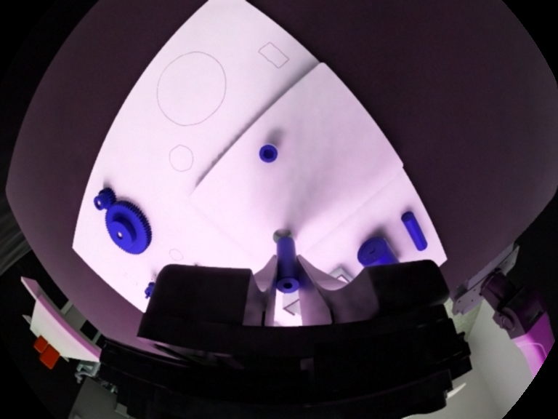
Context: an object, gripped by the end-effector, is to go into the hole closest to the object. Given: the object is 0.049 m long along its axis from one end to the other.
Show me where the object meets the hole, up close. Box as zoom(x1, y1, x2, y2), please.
zoom(240, 200, 340, 300)
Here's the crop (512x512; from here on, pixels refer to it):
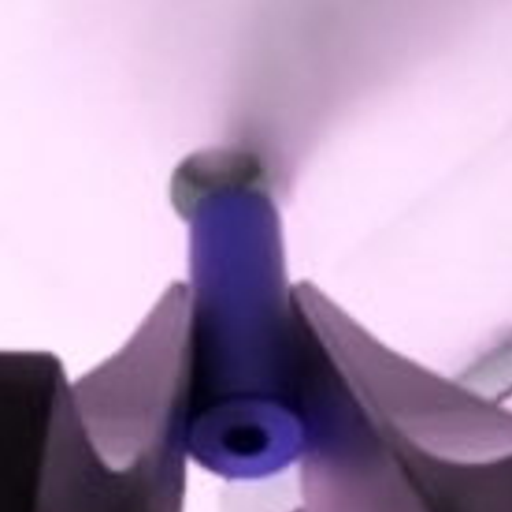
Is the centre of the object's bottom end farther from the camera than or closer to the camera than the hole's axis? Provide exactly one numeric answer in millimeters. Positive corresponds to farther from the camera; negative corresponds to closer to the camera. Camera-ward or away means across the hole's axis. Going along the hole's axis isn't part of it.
+3.1
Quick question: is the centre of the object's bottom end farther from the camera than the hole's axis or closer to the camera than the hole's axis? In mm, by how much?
Farther, 3.1 mm
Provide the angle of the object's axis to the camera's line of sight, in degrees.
33.8°
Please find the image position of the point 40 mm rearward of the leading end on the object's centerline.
(243, 393)
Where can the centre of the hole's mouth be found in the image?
(220, 190)
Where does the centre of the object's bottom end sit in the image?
(234, 226)
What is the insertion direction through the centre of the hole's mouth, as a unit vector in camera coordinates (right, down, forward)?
[0.00, -0.40, 0.91]
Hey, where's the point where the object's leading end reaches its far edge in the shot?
(236, 265)
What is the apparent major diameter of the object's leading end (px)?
95 px
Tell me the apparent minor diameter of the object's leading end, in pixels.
79 px
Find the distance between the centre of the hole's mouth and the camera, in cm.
18.0 cm
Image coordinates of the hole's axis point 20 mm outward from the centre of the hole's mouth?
(222, 259)
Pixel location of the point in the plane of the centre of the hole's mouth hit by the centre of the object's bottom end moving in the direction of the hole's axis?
(234, 206)
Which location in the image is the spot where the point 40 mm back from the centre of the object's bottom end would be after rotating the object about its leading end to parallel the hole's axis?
(242, 391)
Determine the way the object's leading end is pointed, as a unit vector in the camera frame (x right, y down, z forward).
[0.00, -0.41, 0.91]
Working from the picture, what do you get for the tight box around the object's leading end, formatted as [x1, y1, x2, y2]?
[187, 186, 282, 265]
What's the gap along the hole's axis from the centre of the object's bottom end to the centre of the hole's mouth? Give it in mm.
6.4 mm
